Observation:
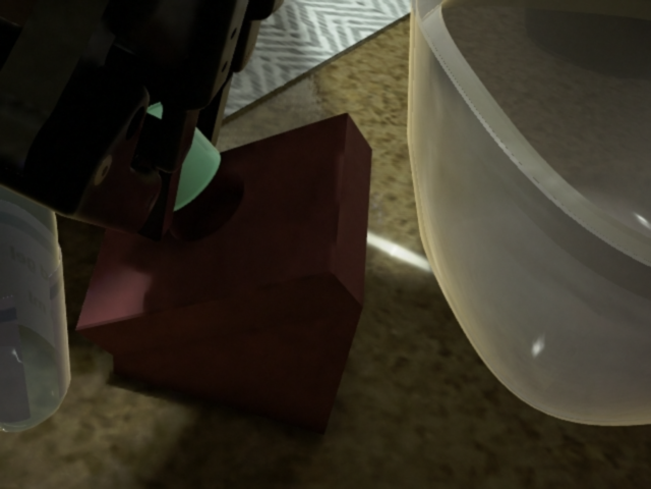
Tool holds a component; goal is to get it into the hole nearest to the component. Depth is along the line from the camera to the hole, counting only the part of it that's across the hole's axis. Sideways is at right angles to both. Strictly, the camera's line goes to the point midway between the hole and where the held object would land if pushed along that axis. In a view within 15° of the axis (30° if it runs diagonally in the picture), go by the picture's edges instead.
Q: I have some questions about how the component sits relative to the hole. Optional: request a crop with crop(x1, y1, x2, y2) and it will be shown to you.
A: crop(100, 110, 270, 280)
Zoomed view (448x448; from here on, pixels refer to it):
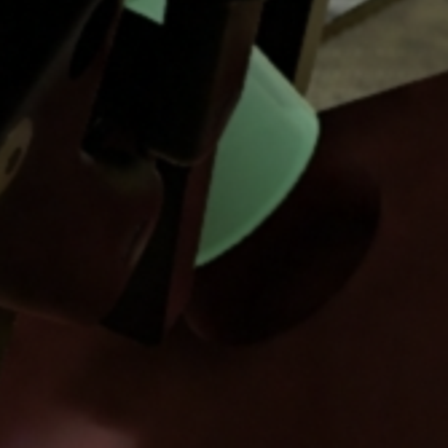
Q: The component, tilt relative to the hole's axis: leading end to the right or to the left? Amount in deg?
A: 0°
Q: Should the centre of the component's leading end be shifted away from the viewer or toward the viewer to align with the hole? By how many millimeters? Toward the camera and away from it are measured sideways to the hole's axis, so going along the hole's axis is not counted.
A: 3.3 mm toward
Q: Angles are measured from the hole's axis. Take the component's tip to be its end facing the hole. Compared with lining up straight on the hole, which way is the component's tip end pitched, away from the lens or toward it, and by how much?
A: Toward the lens, 13°
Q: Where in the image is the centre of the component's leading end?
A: [233, 189]
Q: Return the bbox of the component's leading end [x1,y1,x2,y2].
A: [148, 107, 321, 275]
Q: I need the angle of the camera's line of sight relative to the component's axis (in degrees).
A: 68
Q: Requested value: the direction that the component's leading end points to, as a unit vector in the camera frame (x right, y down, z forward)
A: [0.57, 0.63, 0.53]
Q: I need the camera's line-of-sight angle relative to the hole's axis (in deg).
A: 54
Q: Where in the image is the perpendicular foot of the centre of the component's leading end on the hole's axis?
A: [241, 206]
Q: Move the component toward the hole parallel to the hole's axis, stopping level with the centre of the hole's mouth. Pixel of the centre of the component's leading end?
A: [271, 227]
